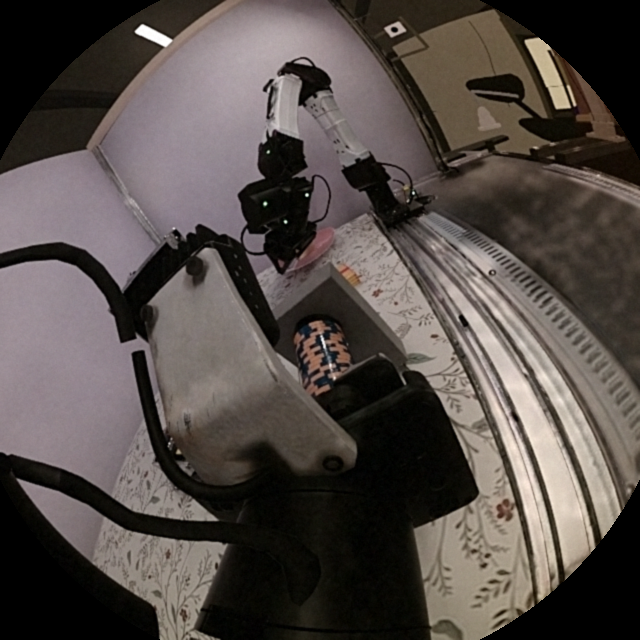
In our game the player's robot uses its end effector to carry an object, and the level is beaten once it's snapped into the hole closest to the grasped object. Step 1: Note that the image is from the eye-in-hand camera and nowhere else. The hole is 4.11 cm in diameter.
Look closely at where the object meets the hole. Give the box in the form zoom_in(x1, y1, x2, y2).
zoom_in(240, 290, 350, 400)
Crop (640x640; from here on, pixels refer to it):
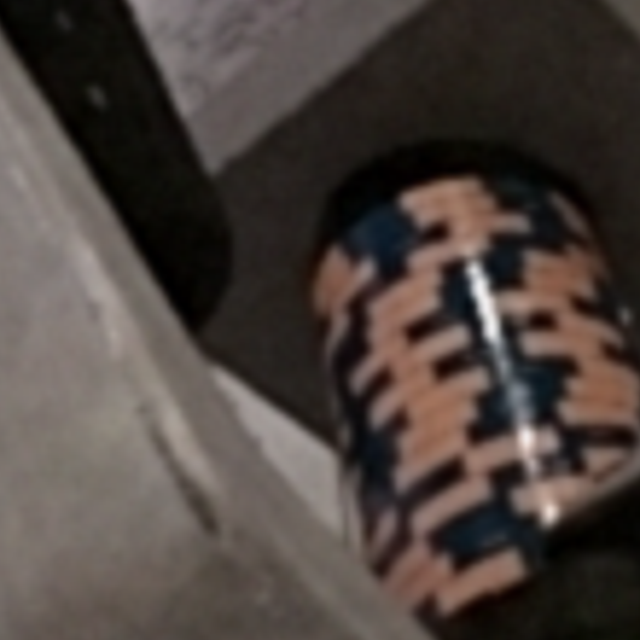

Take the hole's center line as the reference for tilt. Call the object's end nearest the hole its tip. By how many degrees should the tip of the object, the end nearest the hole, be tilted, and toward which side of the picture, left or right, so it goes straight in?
13.7° to the right

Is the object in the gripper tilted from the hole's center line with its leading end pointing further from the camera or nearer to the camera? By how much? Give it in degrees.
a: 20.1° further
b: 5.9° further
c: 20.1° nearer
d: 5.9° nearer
d

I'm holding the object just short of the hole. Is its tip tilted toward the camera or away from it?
Toward the camera.

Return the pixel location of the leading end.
(456, 287)

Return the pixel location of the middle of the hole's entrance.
(458, 261)

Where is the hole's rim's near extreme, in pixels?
(461, 138)

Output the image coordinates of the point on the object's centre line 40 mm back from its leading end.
(530, 524)

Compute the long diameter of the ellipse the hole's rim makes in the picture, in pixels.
294 px

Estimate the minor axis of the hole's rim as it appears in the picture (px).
230 px

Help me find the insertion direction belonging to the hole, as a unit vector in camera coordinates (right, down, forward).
[0.01, -0.58, 0.82]

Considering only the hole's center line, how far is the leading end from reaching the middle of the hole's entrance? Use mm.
6.0 mm

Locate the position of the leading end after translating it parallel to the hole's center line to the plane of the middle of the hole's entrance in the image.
(457, 260)

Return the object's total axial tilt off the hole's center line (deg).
14.9°
